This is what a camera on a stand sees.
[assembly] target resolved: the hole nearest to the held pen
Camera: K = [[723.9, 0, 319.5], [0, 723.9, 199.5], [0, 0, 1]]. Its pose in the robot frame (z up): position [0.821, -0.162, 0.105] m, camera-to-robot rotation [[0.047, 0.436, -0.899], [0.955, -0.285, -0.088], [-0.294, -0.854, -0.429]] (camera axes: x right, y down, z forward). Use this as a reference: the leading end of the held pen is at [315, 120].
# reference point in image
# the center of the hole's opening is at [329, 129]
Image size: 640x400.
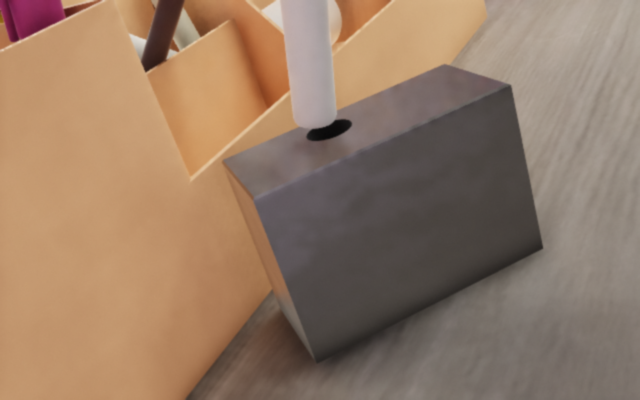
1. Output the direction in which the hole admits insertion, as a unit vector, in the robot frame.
[0.00, 0.00, -1.00]
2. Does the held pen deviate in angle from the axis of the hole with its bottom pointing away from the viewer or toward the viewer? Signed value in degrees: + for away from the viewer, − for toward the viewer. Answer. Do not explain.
9
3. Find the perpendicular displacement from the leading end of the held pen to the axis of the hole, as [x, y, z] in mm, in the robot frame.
[-2.6, 2.2, 0.0]
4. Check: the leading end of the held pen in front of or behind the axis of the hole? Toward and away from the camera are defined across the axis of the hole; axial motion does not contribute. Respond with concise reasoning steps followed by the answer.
Bottom at [315, 120], hole at [329, 129]
Gap along the axis ≈ 4.2 mm
Pushed straight in, it lands at [320, 136]
Its miss has a component of 3.8 px toward the viewer
Scale that way ≈ 1.51 px/mm
Offset = 3.8 / 1.51 = 2.5 mm
Final answer: In front
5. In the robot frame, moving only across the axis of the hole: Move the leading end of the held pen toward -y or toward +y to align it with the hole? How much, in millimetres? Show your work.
Move to the right ≈ 2.3 mm, along [-0.06, 1.00, 0.00]
Move away from the viewer ≈ 2.5 mm, along [-1.00, -0.06, 0.00]
y: 2.3 × 1.0 + 2.5 × -0.06 = 2.2 mm
Final answer: 2.2 mm +y
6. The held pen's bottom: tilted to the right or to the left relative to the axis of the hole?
Left
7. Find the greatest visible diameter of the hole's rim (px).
48
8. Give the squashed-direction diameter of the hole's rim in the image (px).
17
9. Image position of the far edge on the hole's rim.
[326, 122]
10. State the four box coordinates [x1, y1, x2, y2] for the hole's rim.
[306, 119, 352, 141]
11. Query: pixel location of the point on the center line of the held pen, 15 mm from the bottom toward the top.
[309, 59]
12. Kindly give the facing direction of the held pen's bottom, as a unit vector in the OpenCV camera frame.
[0.08, 0.83, 0.56]
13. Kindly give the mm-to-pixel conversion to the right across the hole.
4.2
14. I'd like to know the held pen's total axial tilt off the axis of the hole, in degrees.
14
